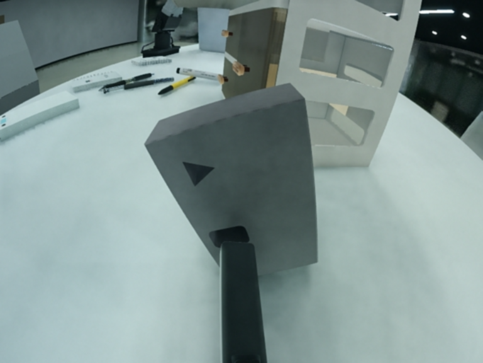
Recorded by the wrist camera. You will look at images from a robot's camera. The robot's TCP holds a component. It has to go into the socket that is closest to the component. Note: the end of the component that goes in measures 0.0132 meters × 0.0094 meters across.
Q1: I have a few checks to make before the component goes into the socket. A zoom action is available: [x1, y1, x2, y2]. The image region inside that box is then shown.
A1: [110, 153, 320, 363]
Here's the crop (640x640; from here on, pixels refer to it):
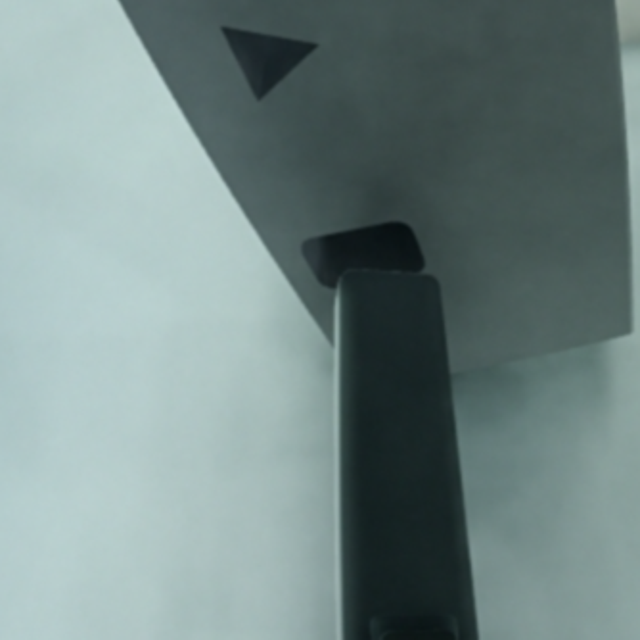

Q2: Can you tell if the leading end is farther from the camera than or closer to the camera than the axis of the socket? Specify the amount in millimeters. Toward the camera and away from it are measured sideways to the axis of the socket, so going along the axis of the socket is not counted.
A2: 2.1 mm closer

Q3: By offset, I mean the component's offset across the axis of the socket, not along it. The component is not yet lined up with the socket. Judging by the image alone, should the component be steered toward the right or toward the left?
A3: Toward the left

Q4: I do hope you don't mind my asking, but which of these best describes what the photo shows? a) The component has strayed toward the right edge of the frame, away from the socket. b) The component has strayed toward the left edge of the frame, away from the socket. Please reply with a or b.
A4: a

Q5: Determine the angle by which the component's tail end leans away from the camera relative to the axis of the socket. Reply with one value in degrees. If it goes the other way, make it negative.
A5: -0.9

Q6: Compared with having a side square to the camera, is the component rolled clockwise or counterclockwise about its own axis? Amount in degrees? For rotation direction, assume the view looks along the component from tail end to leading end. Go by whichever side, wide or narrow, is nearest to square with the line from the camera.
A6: 8.5° clockwise

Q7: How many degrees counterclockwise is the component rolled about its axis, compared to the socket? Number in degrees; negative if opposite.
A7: -22.9

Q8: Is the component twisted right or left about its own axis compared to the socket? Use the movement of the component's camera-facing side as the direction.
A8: Right
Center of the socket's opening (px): [363, 257]
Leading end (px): [386, 285]
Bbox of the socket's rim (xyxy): [293, 218, 429, 291]
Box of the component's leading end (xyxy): [335, 263, 437, 306]
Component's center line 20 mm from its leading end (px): [393, 422]
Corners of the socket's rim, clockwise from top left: [293, 241], [408, 218], [429, 271], [324, 291]
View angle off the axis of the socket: 52.0°
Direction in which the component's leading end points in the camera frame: [-0.05, -0.60, 0.80]
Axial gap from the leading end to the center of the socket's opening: 6.6 mm
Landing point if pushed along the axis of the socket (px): [384, 247]
